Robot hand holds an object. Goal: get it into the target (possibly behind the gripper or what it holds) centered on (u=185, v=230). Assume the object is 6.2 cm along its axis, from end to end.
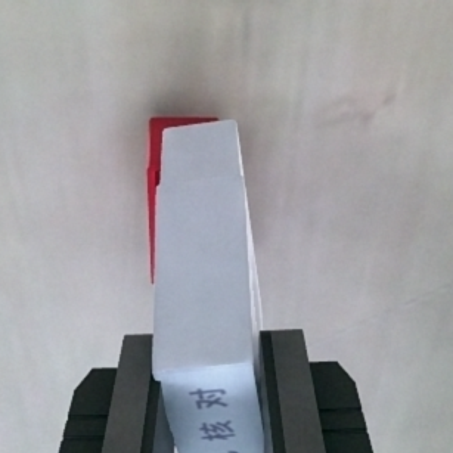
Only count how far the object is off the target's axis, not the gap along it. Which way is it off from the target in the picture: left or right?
Right
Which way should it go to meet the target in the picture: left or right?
Left
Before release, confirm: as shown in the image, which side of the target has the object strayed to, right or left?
Right
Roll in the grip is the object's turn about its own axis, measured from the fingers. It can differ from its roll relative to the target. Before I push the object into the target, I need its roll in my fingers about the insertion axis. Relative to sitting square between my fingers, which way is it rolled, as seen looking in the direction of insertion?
Counterclockwise
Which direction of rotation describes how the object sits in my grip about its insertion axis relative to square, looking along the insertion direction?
Counterclockwise
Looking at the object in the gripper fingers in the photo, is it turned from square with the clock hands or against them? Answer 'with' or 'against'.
against
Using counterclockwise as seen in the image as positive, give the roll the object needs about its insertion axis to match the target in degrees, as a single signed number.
-10
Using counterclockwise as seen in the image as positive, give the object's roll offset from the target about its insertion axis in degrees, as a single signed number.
10
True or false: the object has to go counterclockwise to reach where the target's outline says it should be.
False.
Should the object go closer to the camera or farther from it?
Farther
